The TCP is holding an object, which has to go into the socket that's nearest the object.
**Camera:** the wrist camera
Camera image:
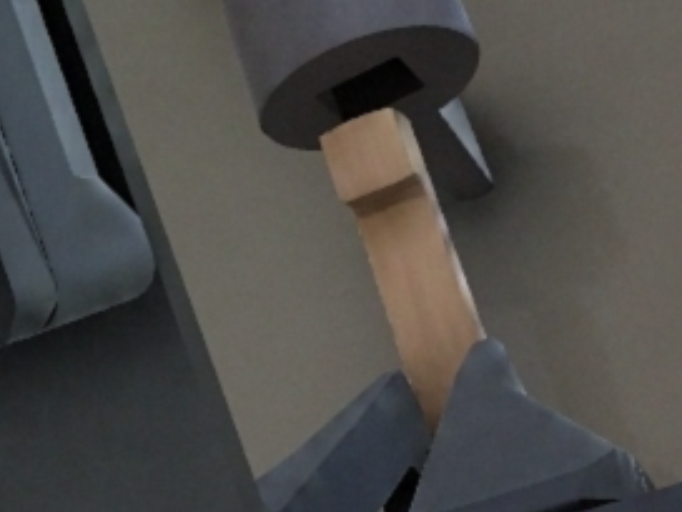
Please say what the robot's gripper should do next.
Tilt the object's back end 7° closer to the camera, pivoting on its leading end. Shift the object 3 mm right and 4 mm farther from the camera. Then slide it straight in.
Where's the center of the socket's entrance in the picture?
(370, 91)
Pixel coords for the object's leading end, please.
(361, 121)
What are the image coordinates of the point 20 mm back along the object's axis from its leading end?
(406, 251)
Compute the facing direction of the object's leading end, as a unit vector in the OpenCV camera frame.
[-0.28, -0.89, 0.36]
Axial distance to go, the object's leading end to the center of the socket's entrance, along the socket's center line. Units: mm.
6 mm
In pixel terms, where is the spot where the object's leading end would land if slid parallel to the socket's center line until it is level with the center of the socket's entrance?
(349, 86)
